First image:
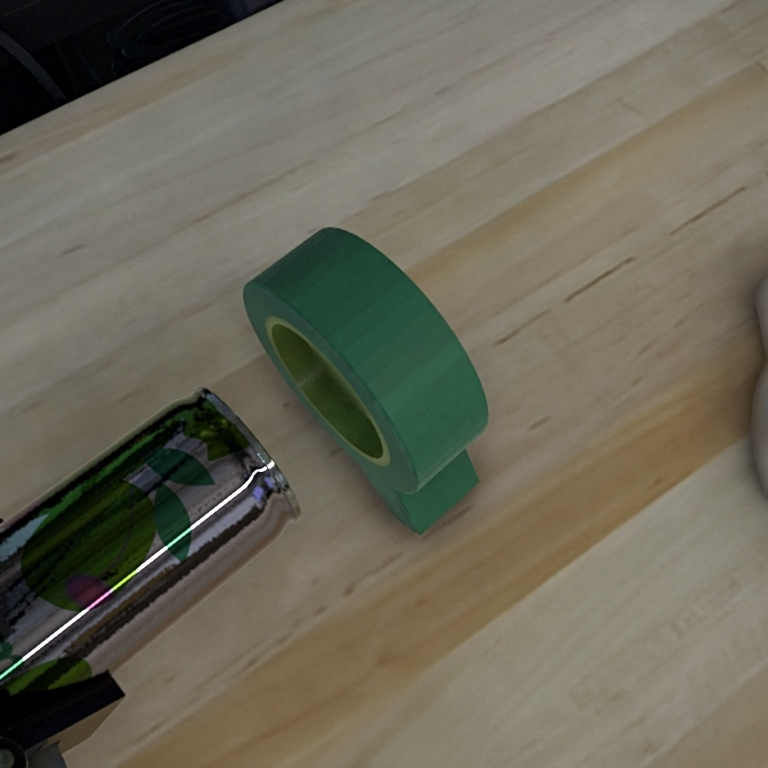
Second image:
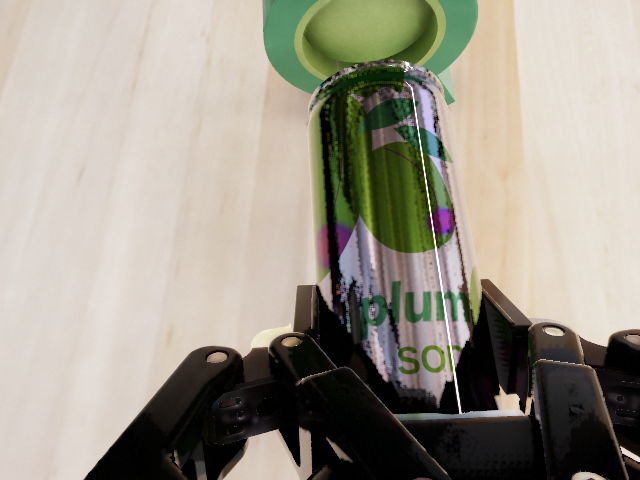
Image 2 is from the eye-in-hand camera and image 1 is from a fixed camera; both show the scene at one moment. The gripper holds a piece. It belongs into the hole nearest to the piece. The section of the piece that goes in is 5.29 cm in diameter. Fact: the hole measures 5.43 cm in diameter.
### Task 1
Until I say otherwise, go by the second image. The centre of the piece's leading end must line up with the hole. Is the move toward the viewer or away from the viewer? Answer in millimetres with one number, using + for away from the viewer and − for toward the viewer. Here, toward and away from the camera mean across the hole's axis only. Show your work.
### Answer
The second image: leading end at (375, 106), hole at (369, 40)
The first image: leading end at (249, 452), hole at (326, 392)
Let g be the gap along the axis, d the offset away from the second image's camera, and s the offset to the right in the second image
s ≈ -0.7 mm
In the second image it looks 23.5 mm out along the axis: 0.77 g + 0.64 d = 23.5
In the first image it looks 30.0 mm out along the axis: 0.97 g + 0.19 d - 0.11 s = 30.0
Solving: g = 30.9 mm, d = -0.5 mm
Answer: 0.5
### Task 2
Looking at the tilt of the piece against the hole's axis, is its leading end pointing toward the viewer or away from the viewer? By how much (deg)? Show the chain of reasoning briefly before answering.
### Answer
Leading end at (375, 106)
50 mm back along its center line: (389, 226)
If it were straight, that would be at (388, 229)
The difference has a component of 2.6 px toward the viewer
At about 0.91 px/mm, that's 2.6 / 0.91 = 2.9 mm
Its rear end leans asin(2.9 / 50) = 3° that way, so its leading end points away from the viewer
Answer: 3 degrees away
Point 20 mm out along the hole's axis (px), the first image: (277, 432)
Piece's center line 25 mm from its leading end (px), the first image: (183, 503)
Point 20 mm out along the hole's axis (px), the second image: (374, 82)
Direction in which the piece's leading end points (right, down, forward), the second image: [-0.06, -0.93, 0.36]
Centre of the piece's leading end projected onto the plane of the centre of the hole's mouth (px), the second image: (367, 40)
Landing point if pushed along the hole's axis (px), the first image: (324, 391)
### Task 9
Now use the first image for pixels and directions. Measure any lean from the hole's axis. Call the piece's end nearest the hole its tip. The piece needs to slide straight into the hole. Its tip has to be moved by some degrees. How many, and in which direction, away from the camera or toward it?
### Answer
3 degrees, toward the camera.
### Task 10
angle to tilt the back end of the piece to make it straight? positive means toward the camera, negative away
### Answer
-3°
